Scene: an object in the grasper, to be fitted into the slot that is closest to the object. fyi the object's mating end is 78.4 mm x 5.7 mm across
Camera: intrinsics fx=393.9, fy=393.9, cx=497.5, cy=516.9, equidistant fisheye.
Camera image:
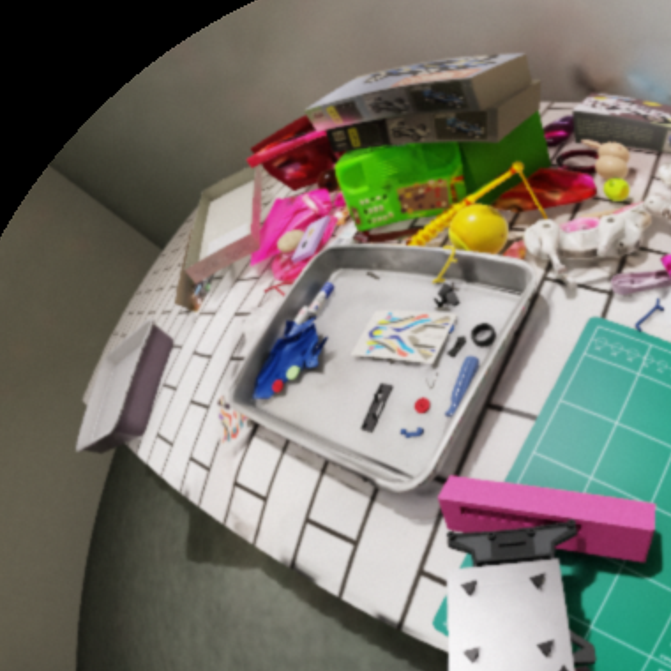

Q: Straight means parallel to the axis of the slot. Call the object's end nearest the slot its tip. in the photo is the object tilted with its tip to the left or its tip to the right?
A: left
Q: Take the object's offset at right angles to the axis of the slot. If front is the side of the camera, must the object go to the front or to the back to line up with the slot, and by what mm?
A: To the back, 9 mm.
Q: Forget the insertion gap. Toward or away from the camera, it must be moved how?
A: Away from the camera
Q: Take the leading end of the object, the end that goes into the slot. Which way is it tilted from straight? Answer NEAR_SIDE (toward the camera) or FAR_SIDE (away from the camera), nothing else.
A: FAR_SIDE
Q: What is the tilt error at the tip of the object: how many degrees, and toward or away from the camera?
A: 5° away from the camera
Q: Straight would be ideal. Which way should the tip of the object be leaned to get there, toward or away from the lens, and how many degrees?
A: Toward the lens, 5°
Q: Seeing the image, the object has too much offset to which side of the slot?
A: The left
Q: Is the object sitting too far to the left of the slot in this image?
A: Yes
